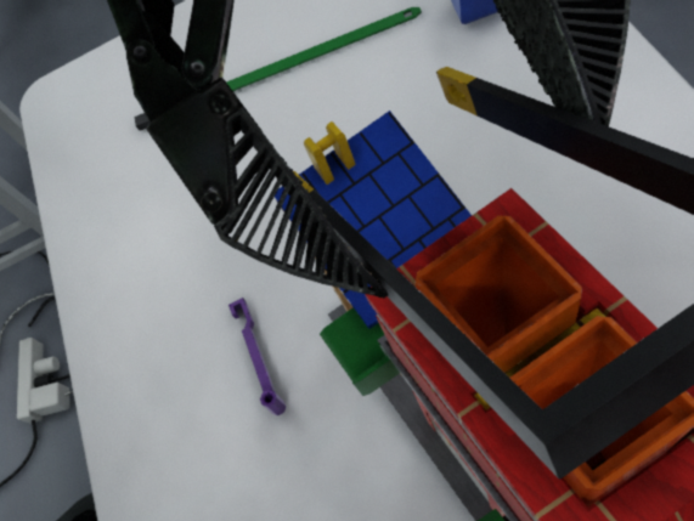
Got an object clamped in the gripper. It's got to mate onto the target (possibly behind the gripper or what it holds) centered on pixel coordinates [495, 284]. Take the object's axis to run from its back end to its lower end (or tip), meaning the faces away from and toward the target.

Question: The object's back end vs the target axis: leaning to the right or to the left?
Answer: Left
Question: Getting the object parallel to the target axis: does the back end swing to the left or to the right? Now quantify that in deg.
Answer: 13° right
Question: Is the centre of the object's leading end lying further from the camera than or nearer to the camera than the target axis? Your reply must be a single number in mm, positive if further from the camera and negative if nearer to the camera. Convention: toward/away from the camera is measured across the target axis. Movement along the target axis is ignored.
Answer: 5.3
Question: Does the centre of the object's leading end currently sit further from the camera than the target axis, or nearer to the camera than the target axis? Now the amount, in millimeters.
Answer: 5.3 mm further
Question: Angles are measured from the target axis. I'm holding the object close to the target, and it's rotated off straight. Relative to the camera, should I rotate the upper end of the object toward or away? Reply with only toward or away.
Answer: toward
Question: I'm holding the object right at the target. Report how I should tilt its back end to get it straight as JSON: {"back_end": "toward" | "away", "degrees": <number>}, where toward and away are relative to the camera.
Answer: {"back_end": "toward", "degrees": 21}
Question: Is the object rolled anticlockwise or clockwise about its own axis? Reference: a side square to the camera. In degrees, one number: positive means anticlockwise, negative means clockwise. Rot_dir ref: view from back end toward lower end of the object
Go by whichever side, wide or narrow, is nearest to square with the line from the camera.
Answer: 23
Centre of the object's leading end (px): x=489, y=224
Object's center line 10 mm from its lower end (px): x=479, y=200
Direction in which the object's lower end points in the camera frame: [0.44, 0.67, 0.60]
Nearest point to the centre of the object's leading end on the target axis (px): x=493, y=239
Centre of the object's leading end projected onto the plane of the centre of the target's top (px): x=491, y=270
